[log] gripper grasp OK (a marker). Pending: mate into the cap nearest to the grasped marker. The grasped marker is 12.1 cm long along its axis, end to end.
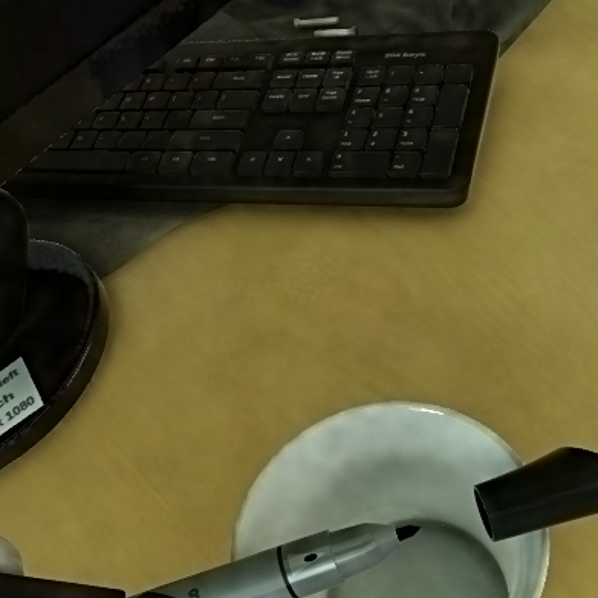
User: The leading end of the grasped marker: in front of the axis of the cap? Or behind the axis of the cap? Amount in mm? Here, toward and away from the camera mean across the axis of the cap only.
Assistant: Unclear from this view: somewhere between 8 mm in front and 6 mm behind. I'd look again from closer, or from another side.

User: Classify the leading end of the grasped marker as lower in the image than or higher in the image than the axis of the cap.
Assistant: Higher

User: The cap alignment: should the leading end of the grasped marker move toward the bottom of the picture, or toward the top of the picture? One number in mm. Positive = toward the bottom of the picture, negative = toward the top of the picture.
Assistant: 2

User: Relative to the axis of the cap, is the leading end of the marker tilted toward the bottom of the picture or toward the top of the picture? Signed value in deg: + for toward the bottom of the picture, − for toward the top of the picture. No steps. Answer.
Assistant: -1

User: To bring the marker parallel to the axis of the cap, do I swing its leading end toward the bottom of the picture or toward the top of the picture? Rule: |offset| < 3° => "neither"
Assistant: neither
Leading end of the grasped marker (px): [422, 526]
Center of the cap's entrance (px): [483, 514]
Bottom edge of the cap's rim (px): [491, 539]
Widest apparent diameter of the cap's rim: 52 px
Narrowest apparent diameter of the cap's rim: 6 px
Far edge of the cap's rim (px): [480, 514]
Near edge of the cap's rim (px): [487, 513]
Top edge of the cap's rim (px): [475, 488]
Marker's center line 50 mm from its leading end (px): [244, 587]
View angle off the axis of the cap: 83°
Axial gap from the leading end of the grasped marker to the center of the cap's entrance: 17 mm
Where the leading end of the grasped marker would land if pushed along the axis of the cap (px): [481, 507]
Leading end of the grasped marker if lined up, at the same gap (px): [424, 533]
